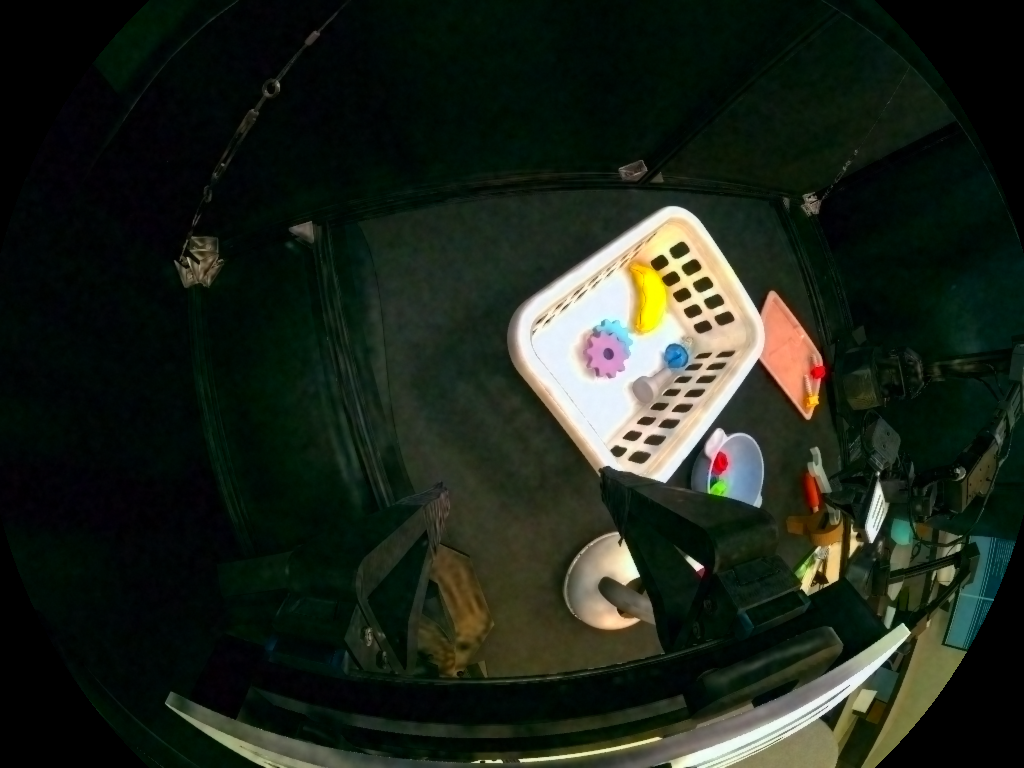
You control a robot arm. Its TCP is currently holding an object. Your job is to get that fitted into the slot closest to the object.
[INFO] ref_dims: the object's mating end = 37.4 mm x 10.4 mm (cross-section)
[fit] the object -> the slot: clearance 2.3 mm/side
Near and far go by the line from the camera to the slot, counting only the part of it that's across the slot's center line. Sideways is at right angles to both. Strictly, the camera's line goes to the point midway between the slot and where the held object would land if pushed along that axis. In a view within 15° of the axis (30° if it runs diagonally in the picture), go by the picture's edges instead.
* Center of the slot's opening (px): (824, 520)
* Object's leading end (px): (836, 519)
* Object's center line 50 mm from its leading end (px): (830, 502)
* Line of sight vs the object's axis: 39 degrees
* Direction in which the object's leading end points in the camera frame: [0.67, 0.74, 0.07]
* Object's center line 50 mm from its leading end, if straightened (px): (834, 496)
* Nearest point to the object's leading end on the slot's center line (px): (824, 517)
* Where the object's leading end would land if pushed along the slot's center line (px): (837, 522)
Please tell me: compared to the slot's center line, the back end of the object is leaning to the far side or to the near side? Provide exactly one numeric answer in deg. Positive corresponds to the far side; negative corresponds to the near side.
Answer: -13
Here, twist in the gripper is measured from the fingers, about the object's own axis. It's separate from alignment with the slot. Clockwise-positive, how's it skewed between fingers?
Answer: -15°
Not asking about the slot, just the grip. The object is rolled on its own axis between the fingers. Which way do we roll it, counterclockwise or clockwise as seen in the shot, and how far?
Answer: Clockwise, 15°
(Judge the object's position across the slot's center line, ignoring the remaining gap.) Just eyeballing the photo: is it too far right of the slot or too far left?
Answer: It's too far right.
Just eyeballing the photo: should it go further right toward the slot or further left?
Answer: It should go further left.
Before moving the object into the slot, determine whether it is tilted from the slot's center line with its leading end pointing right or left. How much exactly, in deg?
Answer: Right, 10 degrees
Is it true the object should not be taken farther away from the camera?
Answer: No
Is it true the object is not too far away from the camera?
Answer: Yes
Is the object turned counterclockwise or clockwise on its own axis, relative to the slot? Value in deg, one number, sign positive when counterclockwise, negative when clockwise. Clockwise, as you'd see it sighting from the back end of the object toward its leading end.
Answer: 6
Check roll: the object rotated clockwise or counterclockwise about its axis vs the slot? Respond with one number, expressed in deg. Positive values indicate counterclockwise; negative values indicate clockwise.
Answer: 6
